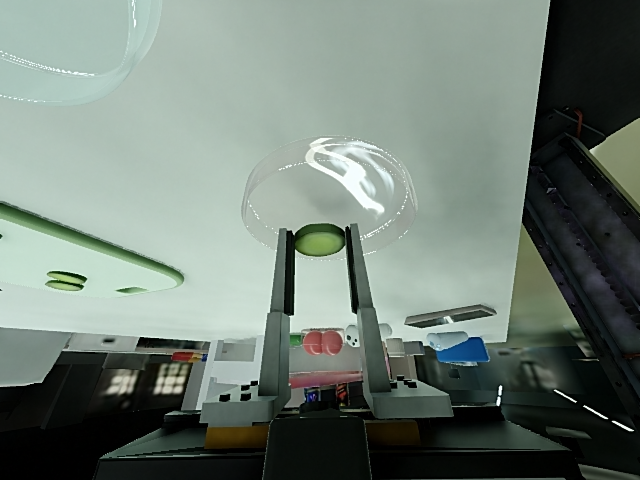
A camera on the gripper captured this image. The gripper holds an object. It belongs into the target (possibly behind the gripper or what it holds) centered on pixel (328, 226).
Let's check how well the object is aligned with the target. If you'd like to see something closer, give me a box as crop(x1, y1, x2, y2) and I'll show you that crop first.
crop(200, 70, 510, 380)
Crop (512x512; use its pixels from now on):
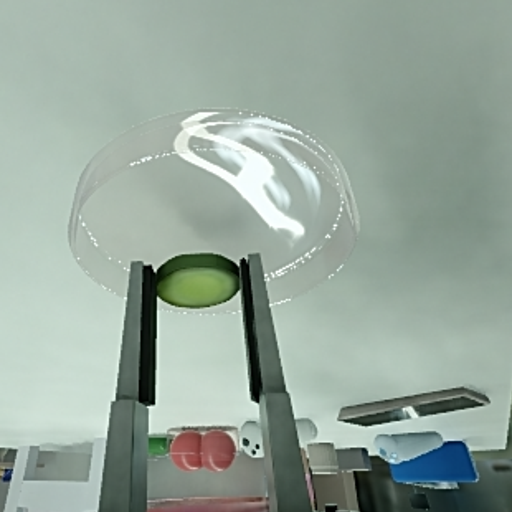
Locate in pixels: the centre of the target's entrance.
(212, 258)
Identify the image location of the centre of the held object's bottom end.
(197, 277)
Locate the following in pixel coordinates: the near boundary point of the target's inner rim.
(213, 151)
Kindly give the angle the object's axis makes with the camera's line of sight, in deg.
58°
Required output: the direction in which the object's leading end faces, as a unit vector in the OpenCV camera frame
[-0.03, -0.85, 0.52]
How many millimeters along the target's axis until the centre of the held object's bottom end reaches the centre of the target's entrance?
8 mm
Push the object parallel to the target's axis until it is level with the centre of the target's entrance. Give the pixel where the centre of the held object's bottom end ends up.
(197, 260)
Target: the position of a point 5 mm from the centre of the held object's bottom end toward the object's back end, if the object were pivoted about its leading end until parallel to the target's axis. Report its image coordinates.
(197, 288)
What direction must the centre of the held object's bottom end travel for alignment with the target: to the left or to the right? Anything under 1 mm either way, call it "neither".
Right
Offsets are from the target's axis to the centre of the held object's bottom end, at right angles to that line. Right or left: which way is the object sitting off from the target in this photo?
left
